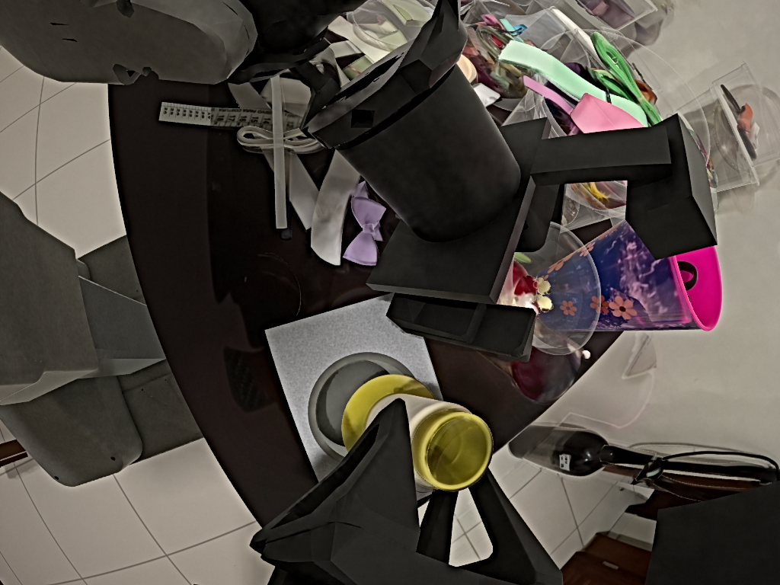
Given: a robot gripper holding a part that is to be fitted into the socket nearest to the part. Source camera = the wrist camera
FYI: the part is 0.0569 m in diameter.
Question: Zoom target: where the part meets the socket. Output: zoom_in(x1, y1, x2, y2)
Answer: zoom_in(220, 270, 480, 530)
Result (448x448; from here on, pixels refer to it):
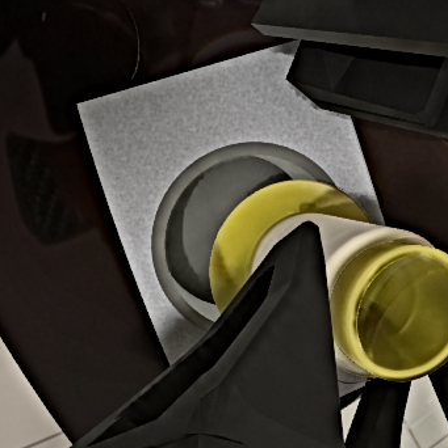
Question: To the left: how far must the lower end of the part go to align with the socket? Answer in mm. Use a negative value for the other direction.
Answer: +11.4
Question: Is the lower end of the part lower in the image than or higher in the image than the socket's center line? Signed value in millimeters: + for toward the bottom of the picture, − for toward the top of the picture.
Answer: +6.9
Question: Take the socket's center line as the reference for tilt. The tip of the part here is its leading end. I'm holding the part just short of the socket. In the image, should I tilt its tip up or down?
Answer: Up
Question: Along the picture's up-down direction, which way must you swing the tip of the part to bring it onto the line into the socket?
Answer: Upward
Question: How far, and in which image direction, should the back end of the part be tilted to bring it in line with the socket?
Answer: 2° to the left
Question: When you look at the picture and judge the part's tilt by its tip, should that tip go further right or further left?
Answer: The tip should go further right.
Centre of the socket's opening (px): (255, 244)
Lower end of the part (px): (299, 268)
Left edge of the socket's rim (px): (164, 245)
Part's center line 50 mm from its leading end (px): (371, 297)
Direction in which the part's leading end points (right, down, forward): [-0.33, 0.23, 0.92]
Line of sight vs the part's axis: 22°
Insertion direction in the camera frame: [-0.30, 0.18, 0.94]
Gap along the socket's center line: 10.0 mm
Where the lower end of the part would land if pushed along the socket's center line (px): (289, 263)
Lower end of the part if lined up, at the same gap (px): (263, 249)
